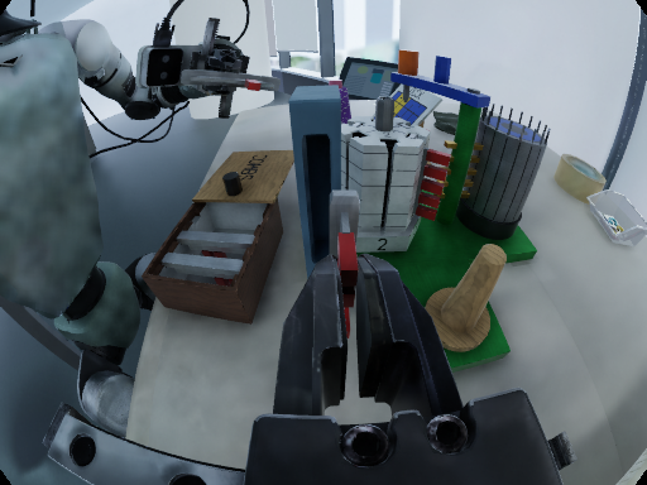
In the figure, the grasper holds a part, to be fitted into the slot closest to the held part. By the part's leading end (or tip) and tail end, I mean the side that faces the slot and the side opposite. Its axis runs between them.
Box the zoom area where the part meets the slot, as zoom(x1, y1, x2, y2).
zoom(130, 80, 470, 420)
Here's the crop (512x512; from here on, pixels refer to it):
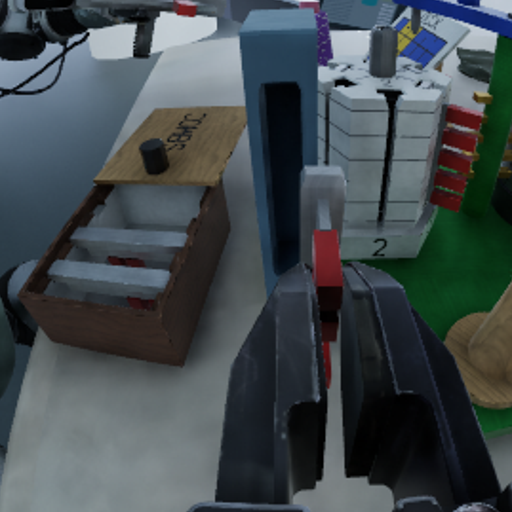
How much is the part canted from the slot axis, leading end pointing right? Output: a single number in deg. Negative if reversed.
-1.0
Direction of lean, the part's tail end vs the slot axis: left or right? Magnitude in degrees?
Right, 1.0°
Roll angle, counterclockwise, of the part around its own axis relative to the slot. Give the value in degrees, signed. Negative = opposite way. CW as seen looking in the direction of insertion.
-1.1
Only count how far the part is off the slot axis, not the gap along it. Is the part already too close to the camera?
No
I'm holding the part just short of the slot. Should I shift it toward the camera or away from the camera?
I should shift it toward the camera.
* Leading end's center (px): (317, 266)
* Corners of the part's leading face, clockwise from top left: (300, 163), (344, 163), (328, 334), (299, 334)
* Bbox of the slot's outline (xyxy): [257, 81, 304, 276]
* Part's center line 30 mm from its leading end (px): (322, 341)
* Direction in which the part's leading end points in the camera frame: [0.00, -0.69, 0.72]
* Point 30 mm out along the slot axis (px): (281, 257)
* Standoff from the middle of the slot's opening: 18 mm
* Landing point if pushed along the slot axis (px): (316, 230)
